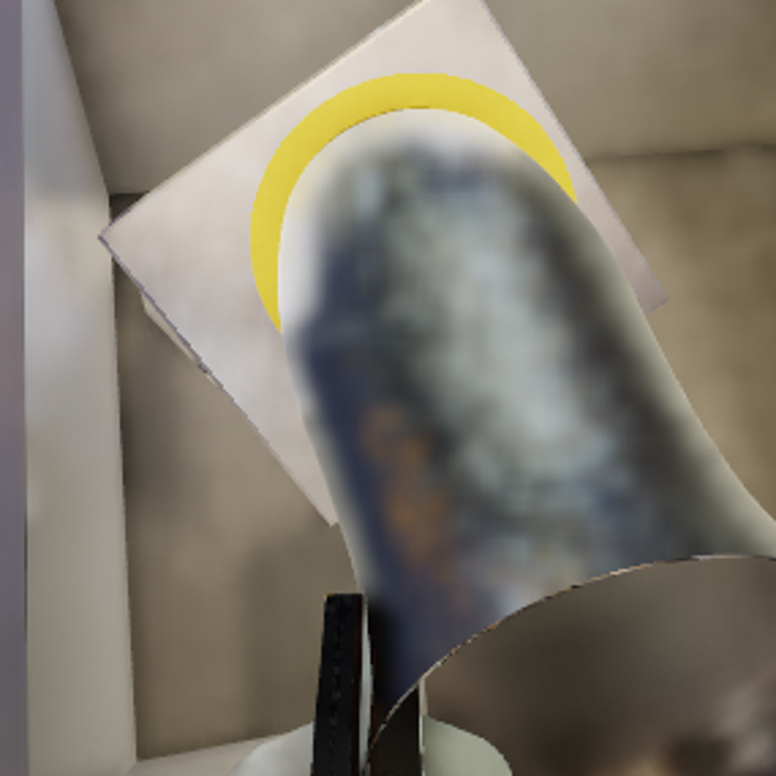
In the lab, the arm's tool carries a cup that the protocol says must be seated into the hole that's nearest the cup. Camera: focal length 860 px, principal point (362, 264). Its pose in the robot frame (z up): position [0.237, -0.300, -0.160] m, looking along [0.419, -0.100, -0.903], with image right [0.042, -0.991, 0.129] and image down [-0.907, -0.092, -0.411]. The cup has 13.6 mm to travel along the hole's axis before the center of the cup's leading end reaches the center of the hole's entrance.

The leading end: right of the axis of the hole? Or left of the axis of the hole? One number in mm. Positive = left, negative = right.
4
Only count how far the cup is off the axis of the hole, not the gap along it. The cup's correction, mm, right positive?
4 mm
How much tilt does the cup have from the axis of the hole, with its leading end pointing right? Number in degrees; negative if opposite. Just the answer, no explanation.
-5
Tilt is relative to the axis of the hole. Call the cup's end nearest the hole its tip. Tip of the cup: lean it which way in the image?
Right
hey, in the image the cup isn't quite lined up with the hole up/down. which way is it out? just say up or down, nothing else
up
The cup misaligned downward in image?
No
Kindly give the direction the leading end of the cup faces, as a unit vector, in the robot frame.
[0.81, 0.12, -0.58]
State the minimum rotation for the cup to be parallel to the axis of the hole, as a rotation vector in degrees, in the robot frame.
[-5, 16, -4]
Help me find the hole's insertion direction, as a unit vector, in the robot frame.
[0.62, 0.00, -0.78]
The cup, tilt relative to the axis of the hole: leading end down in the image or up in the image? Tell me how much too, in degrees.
17° up
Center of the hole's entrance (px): (416, 242)
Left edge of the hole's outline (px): (283, 244)
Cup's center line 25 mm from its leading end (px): (429, 273)
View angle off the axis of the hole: 15°
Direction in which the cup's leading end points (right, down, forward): [-0.15, -0.51, 0.85]
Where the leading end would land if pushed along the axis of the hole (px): (405, 221)
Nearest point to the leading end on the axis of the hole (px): (422, 251)
